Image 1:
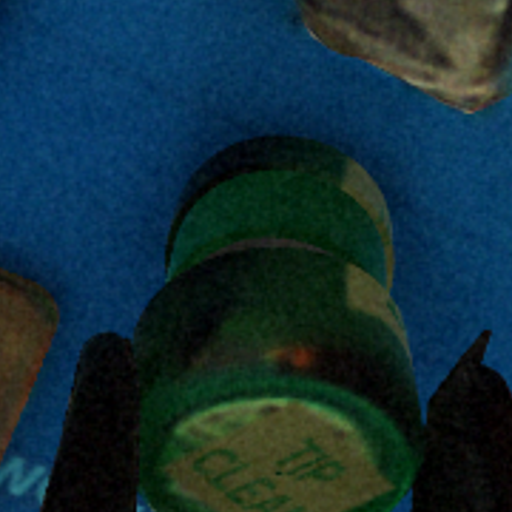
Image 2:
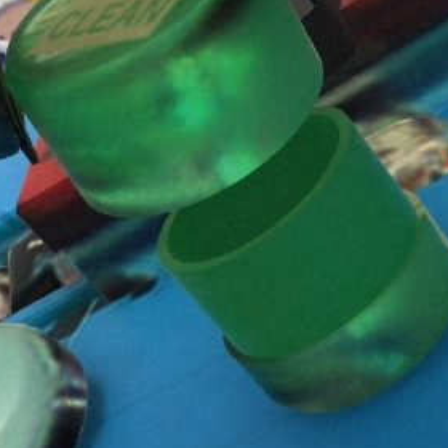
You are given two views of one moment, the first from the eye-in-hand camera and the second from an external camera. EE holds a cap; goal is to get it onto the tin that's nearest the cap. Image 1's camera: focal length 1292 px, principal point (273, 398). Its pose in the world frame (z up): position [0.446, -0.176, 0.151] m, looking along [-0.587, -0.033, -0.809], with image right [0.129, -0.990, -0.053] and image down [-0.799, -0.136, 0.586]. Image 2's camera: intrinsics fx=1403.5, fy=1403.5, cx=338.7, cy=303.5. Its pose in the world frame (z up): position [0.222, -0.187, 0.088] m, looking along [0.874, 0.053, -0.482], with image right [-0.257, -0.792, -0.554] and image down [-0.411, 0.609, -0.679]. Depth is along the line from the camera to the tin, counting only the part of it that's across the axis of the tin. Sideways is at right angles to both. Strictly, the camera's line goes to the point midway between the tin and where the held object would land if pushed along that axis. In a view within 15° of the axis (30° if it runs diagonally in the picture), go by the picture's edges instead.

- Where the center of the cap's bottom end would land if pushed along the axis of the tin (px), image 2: (246, 181)

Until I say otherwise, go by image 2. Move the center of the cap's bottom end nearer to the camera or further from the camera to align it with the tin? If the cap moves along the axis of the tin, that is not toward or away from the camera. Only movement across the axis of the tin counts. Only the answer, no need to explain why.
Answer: Nearer
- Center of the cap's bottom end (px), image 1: (269, 355)
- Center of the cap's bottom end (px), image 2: (198, 122)
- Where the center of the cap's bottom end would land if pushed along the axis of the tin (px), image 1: (273, 312)

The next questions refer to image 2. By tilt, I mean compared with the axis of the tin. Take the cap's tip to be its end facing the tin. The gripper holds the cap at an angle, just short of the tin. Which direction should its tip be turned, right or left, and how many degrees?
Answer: Right, 7 degrees

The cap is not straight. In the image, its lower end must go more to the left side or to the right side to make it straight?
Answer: right
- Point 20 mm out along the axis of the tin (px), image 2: (138, 47)
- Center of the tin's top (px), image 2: (251, 186)
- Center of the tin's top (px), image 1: (273, 327)

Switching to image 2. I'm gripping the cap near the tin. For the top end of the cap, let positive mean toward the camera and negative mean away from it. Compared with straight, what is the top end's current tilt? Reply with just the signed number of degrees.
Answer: 8

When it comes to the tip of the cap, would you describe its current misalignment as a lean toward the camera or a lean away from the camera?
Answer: Away
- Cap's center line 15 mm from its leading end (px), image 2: (130, 10)
